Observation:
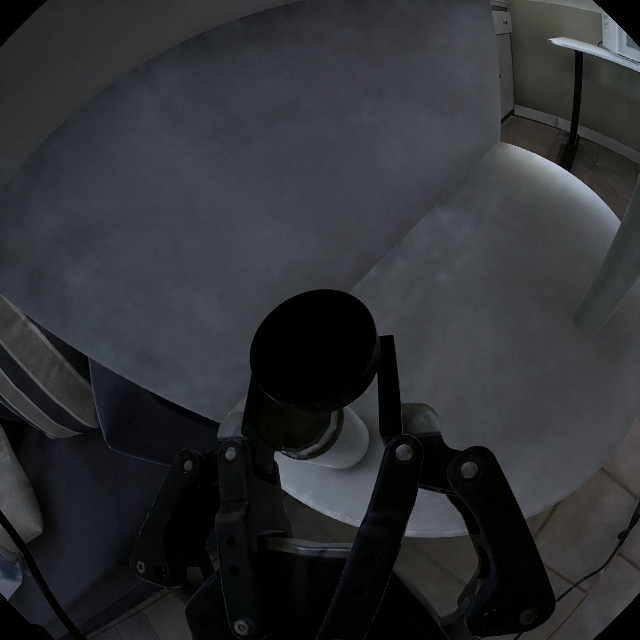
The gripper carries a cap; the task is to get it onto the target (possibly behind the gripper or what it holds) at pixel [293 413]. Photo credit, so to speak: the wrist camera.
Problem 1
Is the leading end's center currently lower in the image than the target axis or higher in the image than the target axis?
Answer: Higher
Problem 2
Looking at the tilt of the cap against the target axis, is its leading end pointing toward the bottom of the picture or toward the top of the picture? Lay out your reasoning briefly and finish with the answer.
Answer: Leading end at [319, 356]
10 mm back along its center line: [309, 341]
If it were straight, that would be at [309, 343]
The difference has a component of 2.2 px toward the top of the picture
At about 2.61 px/mm, that's 2.2 / 2.61 = 0.8 mm
Its rear end leans asin(0.8 / 10) = 5° that way, so its leading end points toward the bottom of the picture
So: Down
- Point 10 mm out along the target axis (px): [284, 407]
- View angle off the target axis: 28 deg
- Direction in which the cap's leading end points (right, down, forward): [0.31, 0.59, 0.75]
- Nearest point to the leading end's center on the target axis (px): [257, 390]
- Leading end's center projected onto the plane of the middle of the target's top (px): [342, 386]
